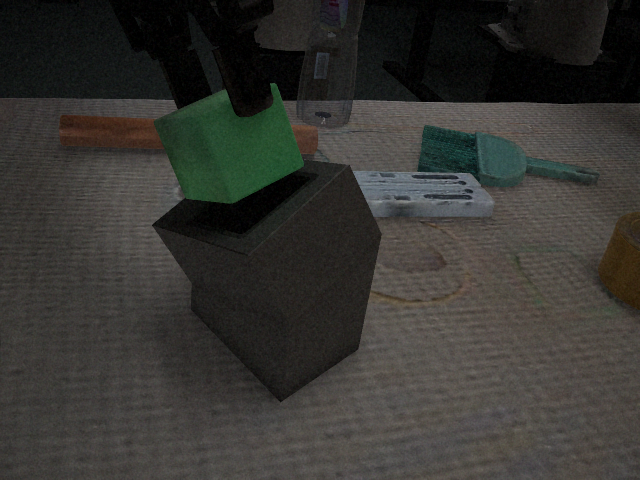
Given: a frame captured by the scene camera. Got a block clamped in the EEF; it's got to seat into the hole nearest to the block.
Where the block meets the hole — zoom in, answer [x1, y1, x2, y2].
[140, 110, 340, 310]
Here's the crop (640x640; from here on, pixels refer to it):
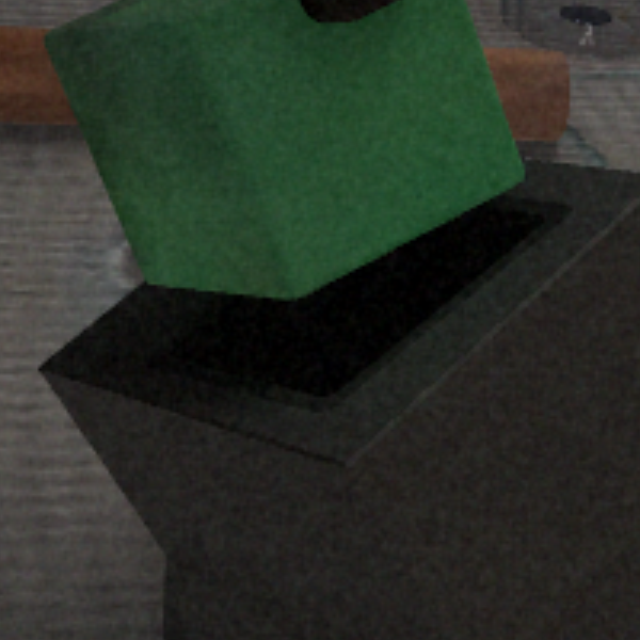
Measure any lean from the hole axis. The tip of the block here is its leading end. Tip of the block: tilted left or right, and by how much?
Left by 9°
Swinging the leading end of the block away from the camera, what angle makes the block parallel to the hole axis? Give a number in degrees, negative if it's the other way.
8
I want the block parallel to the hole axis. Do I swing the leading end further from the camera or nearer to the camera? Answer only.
further
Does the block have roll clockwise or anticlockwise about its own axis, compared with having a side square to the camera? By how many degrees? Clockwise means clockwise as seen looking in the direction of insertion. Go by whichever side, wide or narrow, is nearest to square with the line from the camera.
29° anticlockwise
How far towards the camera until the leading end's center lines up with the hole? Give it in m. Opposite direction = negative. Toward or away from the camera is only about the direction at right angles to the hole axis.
0.0096
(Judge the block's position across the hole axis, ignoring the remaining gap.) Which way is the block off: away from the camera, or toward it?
away
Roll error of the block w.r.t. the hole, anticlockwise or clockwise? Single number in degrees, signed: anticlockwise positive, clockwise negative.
1
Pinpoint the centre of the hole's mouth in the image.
[352, 288]
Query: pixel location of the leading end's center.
[333, 234]
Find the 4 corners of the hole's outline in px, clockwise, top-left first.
[165, 355], [365, 188], [549, 216], [336, 405]
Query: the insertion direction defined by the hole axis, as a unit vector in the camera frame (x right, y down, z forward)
[0.40, 0.76, 0.51]
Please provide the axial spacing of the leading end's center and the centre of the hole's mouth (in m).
0.0069
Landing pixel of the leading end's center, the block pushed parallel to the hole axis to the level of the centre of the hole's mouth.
[350, 264]
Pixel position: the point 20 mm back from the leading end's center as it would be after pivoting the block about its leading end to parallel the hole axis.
[281, 144]
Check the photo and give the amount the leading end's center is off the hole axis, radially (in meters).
0.0097
